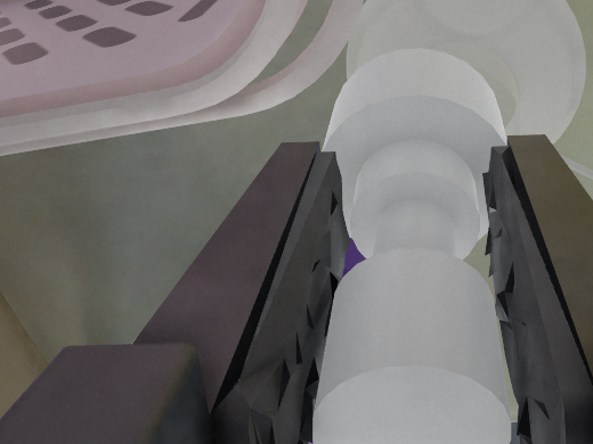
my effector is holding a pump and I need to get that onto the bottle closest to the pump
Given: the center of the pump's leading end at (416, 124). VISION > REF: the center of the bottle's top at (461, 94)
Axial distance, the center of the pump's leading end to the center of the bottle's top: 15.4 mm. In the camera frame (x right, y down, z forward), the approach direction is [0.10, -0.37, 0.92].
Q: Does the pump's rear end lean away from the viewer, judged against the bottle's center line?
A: Yes
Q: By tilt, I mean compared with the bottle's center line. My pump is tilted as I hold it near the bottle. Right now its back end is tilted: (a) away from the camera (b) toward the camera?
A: a
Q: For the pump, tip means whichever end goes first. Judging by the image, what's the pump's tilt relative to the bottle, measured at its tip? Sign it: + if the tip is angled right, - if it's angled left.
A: -6°
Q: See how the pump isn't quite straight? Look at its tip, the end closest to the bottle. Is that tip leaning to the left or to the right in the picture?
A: Left
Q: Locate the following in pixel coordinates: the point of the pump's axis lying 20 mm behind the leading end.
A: (414, 208)
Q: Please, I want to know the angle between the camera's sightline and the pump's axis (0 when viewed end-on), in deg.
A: 31
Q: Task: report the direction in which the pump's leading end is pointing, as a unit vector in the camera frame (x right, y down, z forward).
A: [0.01, -0.50, 0.87]
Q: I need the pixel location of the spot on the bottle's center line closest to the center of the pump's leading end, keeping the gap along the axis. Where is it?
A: (457, 129)
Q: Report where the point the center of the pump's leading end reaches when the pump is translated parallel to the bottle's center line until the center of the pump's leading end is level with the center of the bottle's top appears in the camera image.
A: (426, 90)
